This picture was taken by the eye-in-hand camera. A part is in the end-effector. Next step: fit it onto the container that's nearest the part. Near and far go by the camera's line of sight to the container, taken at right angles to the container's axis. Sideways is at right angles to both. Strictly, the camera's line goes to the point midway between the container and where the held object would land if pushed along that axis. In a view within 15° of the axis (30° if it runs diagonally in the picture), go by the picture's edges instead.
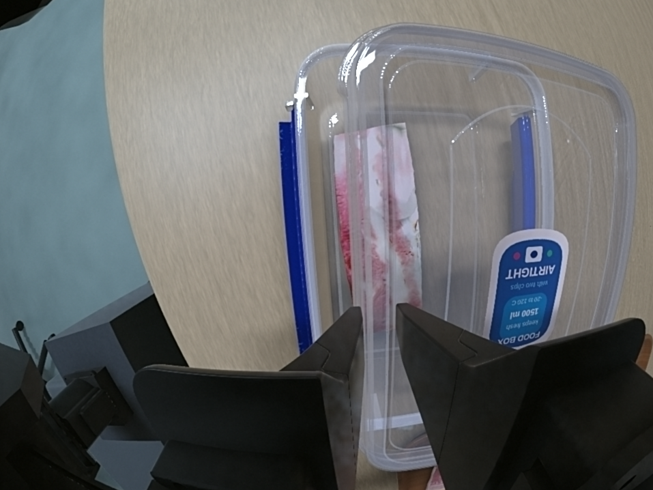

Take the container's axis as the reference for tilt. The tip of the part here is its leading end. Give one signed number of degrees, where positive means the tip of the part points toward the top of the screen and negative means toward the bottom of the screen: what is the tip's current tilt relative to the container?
5
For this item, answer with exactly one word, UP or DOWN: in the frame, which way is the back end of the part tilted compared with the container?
DOWN
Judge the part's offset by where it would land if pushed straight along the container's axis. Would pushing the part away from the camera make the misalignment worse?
Yes
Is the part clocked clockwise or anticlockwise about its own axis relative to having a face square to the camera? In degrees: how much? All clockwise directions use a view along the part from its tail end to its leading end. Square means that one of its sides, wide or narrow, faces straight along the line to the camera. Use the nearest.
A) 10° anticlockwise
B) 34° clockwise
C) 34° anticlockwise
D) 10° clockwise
C
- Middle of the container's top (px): (450, 255)
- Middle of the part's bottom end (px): (509, 285)
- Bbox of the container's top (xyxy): [295, 45, 541, 435]
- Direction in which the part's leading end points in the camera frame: [-0.03, -0.26, 0.96]
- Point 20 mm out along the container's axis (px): (469, 264)
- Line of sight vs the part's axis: 39°
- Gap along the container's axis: 19 mm
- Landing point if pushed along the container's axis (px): (489, 275)
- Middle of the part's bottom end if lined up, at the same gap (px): (468, 264)
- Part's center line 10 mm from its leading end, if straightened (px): (522, 292)
